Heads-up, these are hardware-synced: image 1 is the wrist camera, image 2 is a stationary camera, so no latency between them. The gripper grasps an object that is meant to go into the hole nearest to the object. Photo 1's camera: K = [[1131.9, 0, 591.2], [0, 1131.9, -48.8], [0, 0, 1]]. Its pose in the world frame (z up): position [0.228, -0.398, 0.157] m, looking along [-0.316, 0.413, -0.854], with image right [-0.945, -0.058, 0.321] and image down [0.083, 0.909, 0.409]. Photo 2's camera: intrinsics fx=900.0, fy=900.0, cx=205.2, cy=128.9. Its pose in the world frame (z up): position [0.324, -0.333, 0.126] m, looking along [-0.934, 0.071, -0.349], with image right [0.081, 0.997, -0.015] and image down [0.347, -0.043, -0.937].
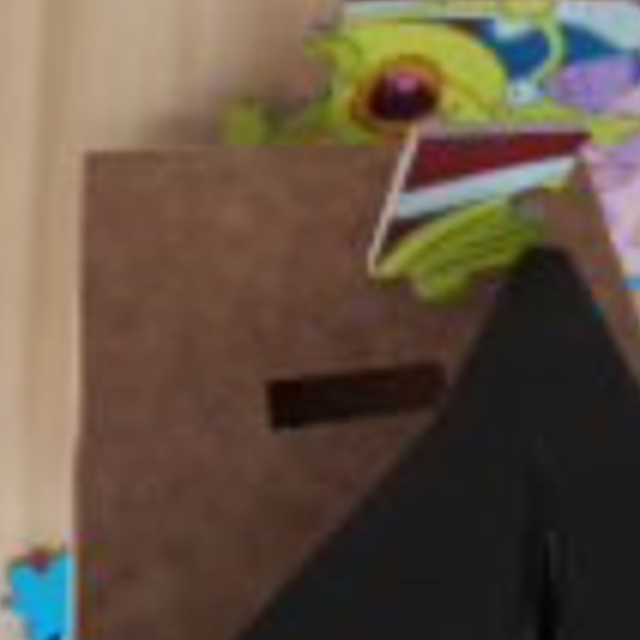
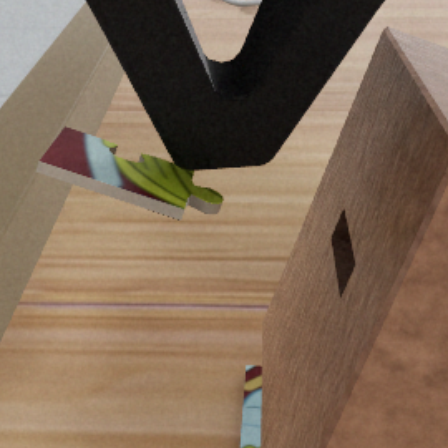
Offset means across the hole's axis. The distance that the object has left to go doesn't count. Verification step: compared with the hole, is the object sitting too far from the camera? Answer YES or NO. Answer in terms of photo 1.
YES
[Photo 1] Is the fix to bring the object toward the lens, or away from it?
Toward the lens, 3.4 mm.
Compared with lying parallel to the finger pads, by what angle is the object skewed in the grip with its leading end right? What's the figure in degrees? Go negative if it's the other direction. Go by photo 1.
-18
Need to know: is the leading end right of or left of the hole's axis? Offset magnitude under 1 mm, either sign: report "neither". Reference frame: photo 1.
Right
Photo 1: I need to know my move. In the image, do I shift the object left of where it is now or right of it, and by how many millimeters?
Left of it, 3.2 mm
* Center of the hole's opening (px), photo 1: [360, 394]
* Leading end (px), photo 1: [436, 290]
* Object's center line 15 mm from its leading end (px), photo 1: [474, 198]
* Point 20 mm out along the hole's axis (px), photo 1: [399, 291]
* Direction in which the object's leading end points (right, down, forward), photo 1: [-0.31, 0.73, 0.61]
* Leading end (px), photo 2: [221, 205]
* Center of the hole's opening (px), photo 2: [342, 250]
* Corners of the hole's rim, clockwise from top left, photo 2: [344, 207], [355, 264], [340, 299], [330, 238]
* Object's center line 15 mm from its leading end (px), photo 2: [119, 171]
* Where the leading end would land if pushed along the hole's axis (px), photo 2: [336, 244]
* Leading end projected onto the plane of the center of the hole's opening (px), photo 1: [400, 376]
